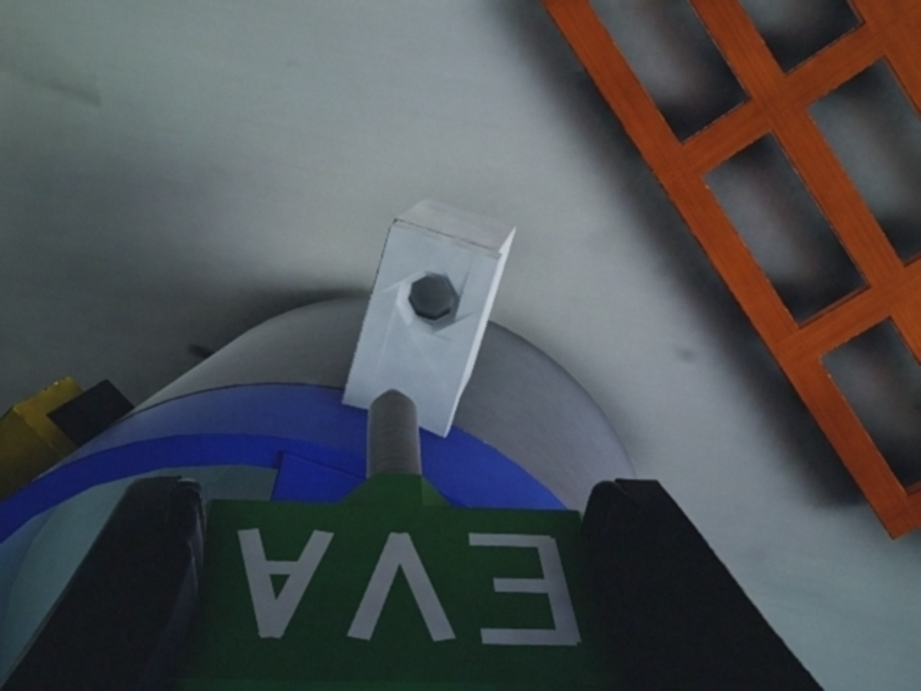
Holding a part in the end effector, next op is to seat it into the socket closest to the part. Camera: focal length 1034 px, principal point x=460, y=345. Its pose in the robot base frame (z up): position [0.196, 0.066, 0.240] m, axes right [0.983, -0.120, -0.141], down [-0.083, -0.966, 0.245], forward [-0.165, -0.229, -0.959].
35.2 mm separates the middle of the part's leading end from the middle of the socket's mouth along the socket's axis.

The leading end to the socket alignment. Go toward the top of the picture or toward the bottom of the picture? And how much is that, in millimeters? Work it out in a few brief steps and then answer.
Leading end at x=392, y=395, socket at x=427, y=302
Gap along the axis ≈ 35.2 mm
Pushed straight in, it lands at x=437, y=330
Its miss has a component of 27.8 px toward the bottom of the picture
Scale that way ≈ 6.2 px/mm
Offset = 27.8 / 6.2 = 4.5 mm
So: Up, 4.5 mm
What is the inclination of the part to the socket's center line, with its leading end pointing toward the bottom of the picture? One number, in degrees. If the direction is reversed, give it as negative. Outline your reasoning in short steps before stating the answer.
Leading end at x=392, y=395
30 mm back along its center line: x=395, y=535
If it were straight, that would be at x=329, y=485
The difference has a component of 51.6 px toward the bottom of the picture
At about 9.48 px/mm, that's 51.6 / 9.48 = 5.4 mm
Its tail end leans asin(5.4 / 30) = 10° that way, so its leading end points toward the top of the picture
So: -10
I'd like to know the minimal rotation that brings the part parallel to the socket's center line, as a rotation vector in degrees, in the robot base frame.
[-12, -11, 0]
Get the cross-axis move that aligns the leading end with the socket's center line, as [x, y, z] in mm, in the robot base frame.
[-1.2, 4.7, 0.0]
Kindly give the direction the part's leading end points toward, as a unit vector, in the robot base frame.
[-0.18, 0.20, -0.96]
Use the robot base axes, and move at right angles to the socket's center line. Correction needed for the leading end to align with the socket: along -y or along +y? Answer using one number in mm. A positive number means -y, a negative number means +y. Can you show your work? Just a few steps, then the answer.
Move right ≈ -1.7 mm, along [0.99, -0.12, 0.00]
Move toward the bottom of the picture ≈ -4.5 mm, along [-0.12, -0.99, 0.00]
y: -1.7 × -0.12 + -4.5 × -0.99 = 4.7 mm
So: -4.7
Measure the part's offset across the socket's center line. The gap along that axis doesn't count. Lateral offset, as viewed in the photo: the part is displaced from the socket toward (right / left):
Right
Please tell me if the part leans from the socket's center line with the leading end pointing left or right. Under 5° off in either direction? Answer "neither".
Left
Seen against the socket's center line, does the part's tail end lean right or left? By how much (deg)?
Right, 12°
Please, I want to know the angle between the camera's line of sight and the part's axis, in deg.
28°
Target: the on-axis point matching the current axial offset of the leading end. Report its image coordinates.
x=378, y=360
